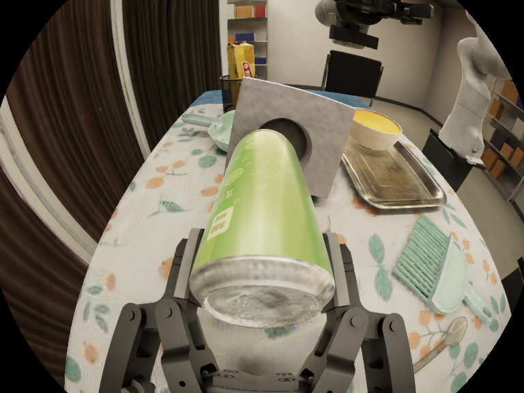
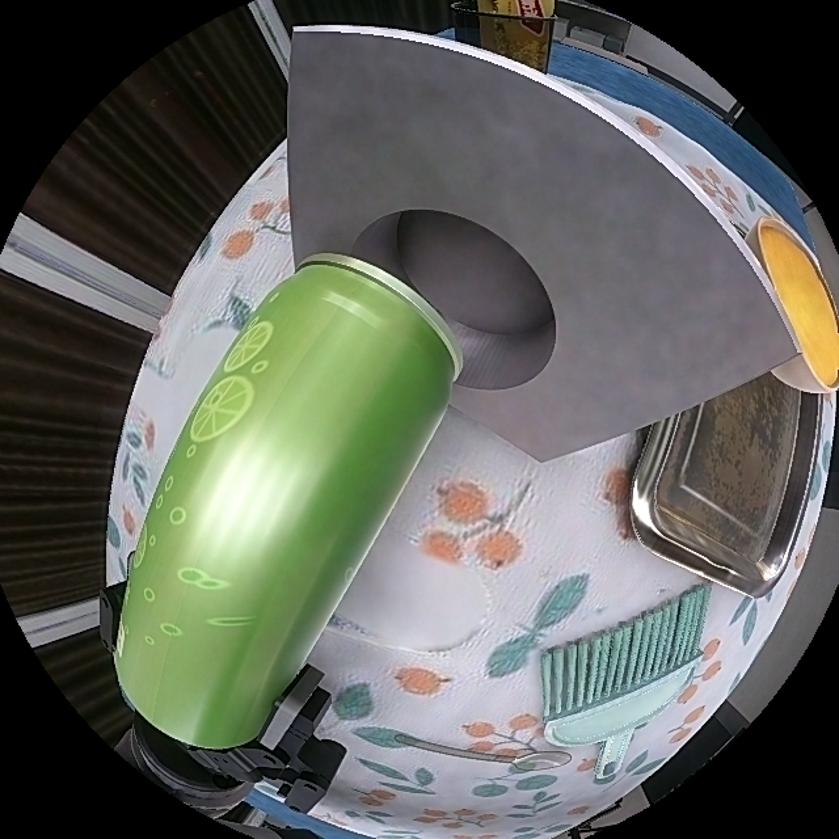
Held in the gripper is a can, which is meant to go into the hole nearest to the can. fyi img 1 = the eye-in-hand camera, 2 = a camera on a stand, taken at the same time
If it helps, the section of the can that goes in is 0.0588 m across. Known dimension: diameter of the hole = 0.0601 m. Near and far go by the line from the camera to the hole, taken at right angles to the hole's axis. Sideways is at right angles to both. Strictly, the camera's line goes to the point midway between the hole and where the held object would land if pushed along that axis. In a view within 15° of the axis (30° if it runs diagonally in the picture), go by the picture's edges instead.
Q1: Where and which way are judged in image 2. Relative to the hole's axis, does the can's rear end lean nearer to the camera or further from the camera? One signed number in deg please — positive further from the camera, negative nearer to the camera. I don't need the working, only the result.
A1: +10
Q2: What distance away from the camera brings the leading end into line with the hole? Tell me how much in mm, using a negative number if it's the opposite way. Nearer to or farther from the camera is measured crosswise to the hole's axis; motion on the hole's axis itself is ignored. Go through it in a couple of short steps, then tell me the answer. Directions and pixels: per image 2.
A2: Leading end at (375, 324), hole at (442, 315)
Gap along the axis ≈ 6.1 mm
Pushed straight in, it lands at (386, 311)
Its miss has a component of 30.0 px further from the camera
Scale that way ≈ 2.18 px/mm
Offset = 30.0 / 2.18 = 13.8 mm
Answer: -13.8
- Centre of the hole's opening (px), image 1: (282, 148)
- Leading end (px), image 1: (264, 156)
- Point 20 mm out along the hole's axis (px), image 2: (404, 369)
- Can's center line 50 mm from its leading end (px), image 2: (279, 477)
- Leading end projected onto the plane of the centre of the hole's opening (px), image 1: (264, 155)
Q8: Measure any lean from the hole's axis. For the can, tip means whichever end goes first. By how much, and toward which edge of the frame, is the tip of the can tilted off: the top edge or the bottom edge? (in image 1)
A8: 10° toward the top edge
